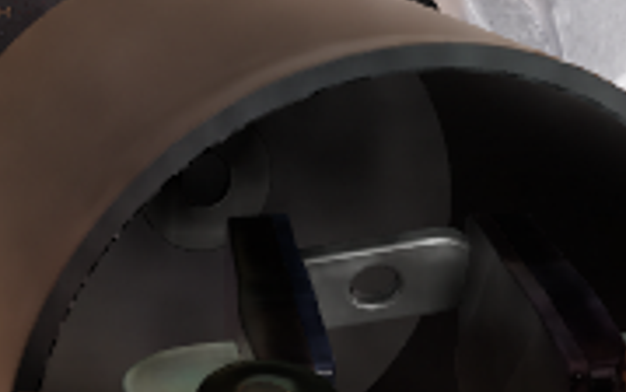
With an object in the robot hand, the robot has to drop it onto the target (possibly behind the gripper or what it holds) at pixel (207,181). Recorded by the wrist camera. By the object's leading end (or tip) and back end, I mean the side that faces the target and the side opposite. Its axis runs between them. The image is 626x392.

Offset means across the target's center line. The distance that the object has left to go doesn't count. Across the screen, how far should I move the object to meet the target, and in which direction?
9 mm to the left
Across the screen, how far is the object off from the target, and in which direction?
9 mm to the right
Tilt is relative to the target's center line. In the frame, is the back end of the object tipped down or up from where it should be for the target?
down
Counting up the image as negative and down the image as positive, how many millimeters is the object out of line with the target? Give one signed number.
+2 mm
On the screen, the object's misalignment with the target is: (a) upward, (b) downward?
(b) downward
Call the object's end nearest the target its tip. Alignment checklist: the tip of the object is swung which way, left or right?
right
